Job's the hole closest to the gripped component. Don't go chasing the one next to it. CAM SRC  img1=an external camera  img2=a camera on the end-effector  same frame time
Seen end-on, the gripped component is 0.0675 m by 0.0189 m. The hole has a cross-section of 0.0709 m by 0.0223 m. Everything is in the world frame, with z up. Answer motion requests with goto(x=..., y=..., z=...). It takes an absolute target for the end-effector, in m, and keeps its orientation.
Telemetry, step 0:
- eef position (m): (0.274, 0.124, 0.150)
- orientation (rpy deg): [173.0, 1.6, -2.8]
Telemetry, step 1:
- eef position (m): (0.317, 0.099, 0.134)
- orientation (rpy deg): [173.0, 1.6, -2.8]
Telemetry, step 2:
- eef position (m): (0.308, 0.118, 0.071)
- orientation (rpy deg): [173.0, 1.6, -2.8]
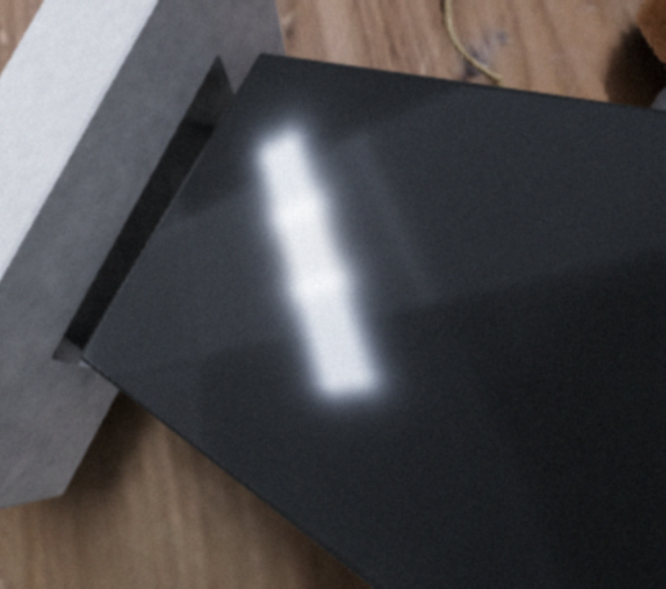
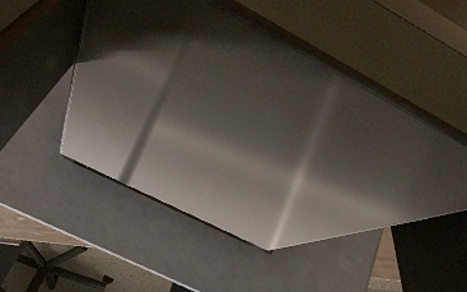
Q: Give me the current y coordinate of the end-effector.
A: 0.118
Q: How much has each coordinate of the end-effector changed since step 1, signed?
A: (-0.009, 0.019, -0.063)
